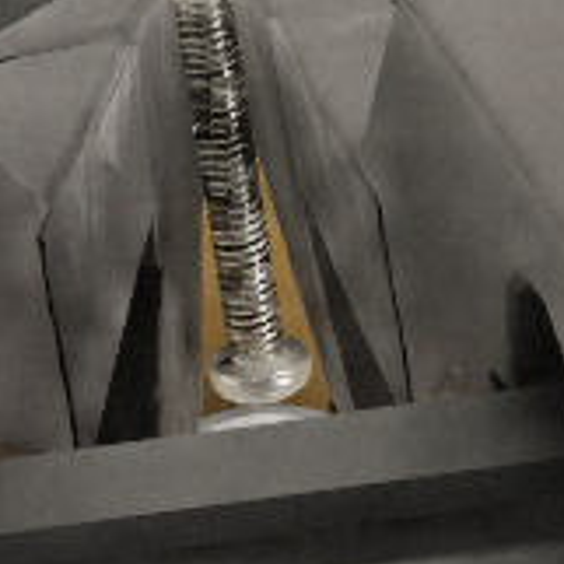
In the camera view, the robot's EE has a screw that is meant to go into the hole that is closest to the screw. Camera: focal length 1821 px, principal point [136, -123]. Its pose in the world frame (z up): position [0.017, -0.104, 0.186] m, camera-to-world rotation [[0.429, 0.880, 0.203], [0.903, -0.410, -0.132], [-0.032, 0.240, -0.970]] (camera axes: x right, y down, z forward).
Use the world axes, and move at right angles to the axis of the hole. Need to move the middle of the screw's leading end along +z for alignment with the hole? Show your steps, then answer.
Move right ≈ -0.2 mm, along [0.35, 0.94, 0.00]
Move farther from the camera ≈ -5.6 mm, along [0.00, 0.00, -1.00]
z: -0.2 × 0.0 + -5.6 × -1.0 = 5.6 mm
Answer: Yes
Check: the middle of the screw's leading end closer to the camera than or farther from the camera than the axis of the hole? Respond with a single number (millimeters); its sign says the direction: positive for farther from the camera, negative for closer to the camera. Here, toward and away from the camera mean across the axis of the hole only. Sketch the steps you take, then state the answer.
Leading end at [263, 392], hole at [266, 460]
Gap along the axis ≈ 1.8 mm
Pushed straight in, it lands at [265, 415]
Its miss has a component of 44.9 px farther from the camera
Scale that way ≈ 7.97 px/mm
Offset = 44.9 / 7.97 = 5.6 mm
Answer: +5.6
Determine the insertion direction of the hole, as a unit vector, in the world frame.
[0.94, -0.35, 0.00]
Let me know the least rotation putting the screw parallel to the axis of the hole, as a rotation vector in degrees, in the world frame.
[2, 4, -4]
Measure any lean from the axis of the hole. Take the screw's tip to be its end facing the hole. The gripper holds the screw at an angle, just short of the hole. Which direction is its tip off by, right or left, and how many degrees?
Right, 4 degrees
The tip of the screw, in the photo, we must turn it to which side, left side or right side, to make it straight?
left
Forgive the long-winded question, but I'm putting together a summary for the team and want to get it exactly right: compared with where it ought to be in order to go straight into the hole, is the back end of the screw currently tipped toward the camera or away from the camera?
Away
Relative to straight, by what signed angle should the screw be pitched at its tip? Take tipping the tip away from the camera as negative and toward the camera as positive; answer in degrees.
-5°
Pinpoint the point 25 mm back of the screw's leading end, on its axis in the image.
[209, 43]
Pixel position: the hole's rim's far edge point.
[262, 414]
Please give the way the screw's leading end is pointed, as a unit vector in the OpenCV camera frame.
[0.16, 0.98, 0.15]
